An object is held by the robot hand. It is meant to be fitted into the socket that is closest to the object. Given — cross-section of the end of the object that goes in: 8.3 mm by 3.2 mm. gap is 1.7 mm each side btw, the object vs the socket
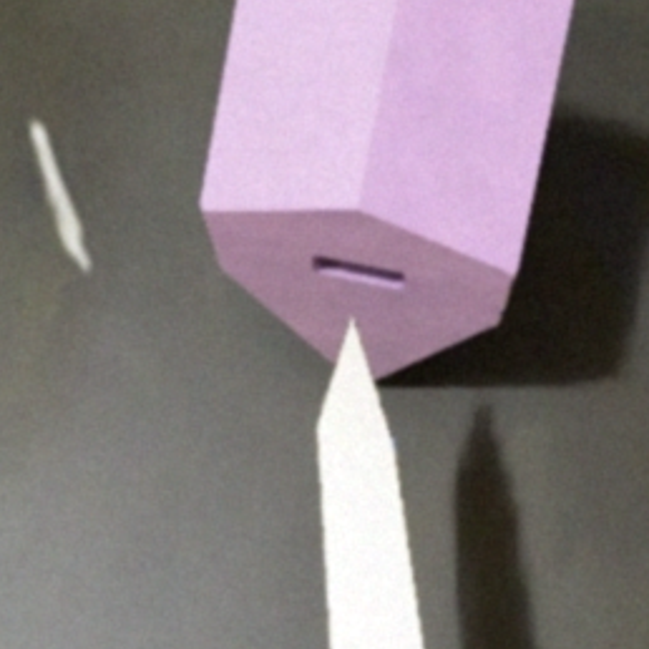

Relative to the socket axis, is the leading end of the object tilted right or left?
left
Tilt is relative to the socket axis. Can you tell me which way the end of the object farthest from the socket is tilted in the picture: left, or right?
Right
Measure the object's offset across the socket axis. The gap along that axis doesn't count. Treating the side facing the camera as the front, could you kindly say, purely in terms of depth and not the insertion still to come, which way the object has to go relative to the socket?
Toward the back
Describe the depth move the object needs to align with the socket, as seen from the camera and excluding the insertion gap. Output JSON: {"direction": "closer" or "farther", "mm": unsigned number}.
{"direction": "farther", "mm": 2}
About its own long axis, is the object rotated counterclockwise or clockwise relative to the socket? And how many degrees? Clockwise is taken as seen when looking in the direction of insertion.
3 degrees counterclockwise
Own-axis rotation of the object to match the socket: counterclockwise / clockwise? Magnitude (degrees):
3 degrees clockwise
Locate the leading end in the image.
(352, 315)
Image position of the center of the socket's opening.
(358, 272)
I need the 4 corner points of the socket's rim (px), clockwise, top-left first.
(311, 254), (405, 273), (403, 290), (313, 271)
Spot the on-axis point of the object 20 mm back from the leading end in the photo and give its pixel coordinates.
(357, 483)
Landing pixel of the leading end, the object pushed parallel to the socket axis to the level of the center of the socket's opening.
(361, 266)
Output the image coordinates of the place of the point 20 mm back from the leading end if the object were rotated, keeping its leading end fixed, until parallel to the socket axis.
(320, 480)
